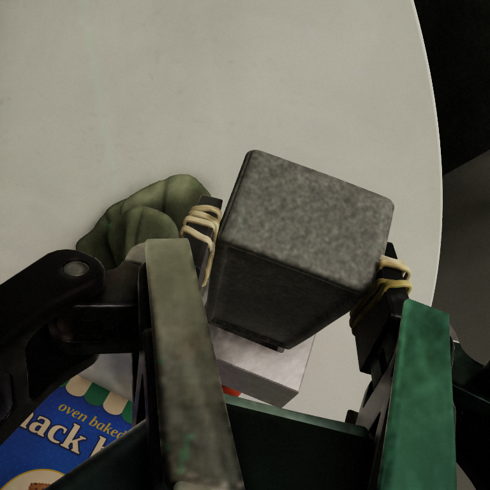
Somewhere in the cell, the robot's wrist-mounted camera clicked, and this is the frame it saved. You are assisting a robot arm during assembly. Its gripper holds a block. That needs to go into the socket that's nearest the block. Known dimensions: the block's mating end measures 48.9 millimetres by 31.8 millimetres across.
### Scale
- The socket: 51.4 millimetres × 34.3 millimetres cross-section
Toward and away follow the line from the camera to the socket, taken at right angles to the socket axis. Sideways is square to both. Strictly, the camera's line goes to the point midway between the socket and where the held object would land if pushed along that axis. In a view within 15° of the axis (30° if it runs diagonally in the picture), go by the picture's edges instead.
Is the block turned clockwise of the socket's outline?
No.

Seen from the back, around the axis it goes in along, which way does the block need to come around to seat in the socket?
Clockwise

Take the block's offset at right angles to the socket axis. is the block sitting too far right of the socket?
yes

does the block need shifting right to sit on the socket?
no

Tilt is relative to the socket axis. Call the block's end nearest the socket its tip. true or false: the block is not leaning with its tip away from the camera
false

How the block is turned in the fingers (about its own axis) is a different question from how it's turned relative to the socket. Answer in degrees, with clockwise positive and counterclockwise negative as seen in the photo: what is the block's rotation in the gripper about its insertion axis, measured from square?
+7°
